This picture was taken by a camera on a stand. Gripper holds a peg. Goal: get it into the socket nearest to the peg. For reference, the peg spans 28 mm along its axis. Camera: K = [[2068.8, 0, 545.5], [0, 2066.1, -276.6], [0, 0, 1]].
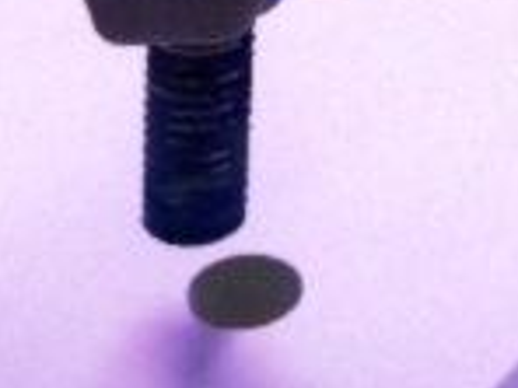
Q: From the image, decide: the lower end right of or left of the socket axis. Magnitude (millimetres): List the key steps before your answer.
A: Lower end at (194, 219), socket at (244, 290)
Gap along the axis ≈ 7.0 mm
Pushed straight in, it lands at (199, 294)
Its miss has a component of 45.7 px left
Scale that way ≈ 13.02 px/mm
Offset = 45.7 / 13.02 = 3.5 mm
=> left, 3.5 mm

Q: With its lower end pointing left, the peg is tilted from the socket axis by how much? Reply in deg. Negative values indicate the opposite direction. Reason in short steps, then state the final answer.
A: Lower end at (194, 219)
10 mm back along its center line: (198, 106)
If it were straight, that would be at (186, 109)
The difference has a component of 11.9 px right
At about 13.6 px/mm, that's 11.9 / 13.6 = 0.9 mm
Its tail end leans asin(0.9 / 10) = 5° that way, so its lower end points left
=> 5
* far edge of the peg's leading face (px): (192, 190)
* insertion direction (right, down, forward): [-0.01, 0.92, 0.39]
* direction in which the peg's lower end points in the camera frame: [-0.09, 0.93, 0.34]
